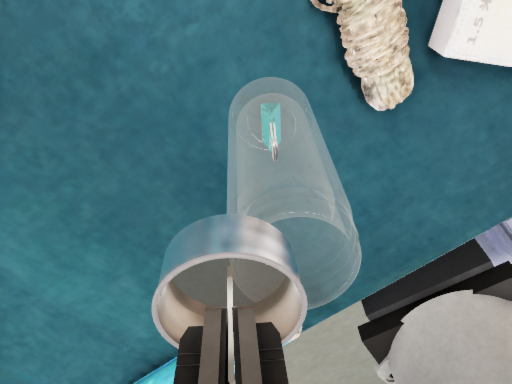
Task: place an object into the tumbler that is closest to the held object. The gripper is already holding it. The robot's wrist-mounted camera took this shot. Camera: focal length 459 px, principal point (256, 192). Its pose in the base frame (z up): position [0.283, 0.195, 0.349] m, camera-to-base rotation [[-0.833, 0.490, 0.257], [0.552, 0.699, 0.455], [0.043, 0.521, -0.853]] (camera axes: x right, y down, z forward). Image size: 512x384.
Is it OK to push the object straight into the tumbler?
No. Swing the object's back end 2° toward the camera, pivoting on its leading end. Move the object 27.3 mm right and 33.8 mm away from the camera. Then slide it straight in.
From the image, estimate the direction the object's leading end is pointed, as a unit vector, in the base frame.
[-0.01, -0.04, -1.00]
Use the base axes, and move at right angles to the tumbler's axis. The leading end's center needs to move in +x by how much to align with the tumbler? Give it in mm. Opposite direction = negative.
-7.9
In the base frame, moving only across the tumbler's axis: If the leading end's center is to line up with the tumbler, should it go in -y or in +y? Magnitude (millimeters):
+y, 42.7 mm
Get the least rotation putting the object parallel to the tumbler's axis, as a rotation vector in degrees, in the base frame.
[2, -1, 0]
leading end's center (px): (229, 266)
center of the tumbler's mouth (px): (296, 265)
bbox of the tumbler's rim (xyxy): [238, 217, 354, 307]
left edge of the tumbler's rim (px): (238, 271)
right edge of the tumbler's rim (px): (354, 259)
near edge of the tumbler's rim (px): (293, 217)
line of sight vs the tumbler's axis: 41°
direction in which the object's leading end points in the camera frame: [-0.06, -0.55, 0.83]
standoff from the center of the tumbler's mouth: 35.9 mm
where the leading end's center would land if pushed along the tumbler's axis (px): (230, 211)
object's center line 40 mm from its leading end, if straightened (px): (228, 357)
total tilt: 3°
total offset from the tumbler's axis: 43.5 mm
